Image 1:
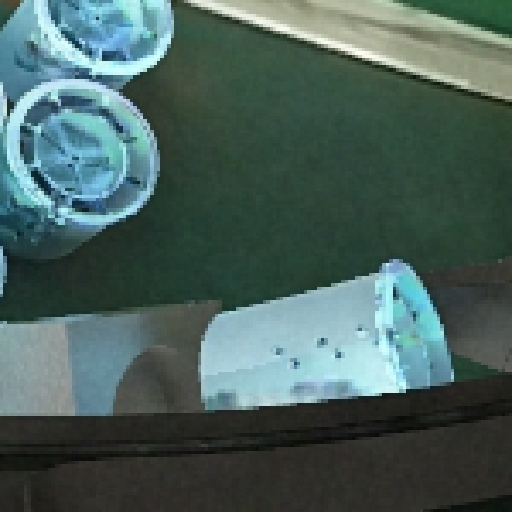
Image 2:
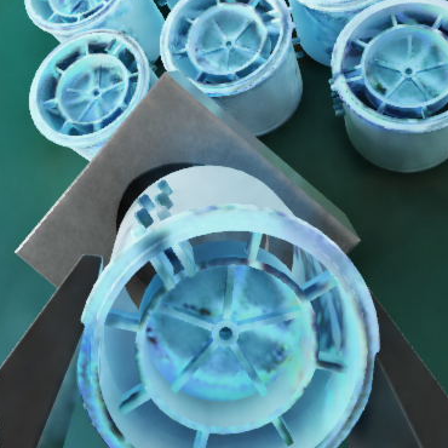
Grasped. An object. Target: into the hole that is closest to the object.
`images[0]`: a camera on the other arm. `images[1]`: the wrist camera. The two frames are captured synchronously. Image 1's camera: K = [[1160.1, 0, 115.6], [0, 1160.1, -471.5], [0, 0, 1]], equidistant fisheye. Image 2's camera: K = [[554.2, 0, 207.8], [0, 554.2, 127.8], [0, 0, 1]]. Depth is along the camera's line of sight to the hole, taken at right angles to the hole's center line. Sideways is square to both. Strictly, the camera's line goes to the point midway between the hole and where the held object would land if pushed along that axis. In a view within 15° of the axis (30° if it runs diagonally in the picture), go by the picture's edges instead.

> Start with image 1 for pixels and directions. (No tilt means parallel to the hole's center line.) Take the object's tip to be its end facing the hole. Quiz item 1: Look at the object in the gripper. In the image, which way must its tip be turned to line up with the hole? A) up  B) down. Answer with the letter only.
A
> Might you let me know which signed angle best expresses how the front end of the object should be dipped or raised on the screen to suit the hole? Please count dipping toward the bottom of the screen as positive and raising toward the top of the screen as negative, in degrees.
-7°
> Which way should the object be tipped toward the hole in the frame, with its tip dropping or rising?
rising
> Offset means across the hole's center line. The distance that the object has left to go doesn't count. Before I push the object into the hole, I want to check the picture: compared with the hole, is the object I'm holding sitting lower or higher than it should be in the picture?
higher
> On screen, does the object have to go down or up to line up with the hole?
Down
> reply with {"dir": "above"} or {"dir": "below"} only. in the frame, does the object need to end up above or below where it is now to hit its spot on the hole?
{"dir": "below"}
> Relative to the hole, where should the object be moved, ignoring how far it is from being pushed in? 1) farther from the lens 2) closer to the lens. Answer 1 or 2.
2
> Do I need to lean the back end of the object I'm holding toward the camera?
Yes.
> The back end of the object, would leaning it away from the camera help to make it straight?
No
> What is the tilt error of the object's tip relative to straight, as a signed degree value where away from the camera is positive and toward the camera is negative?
-5°
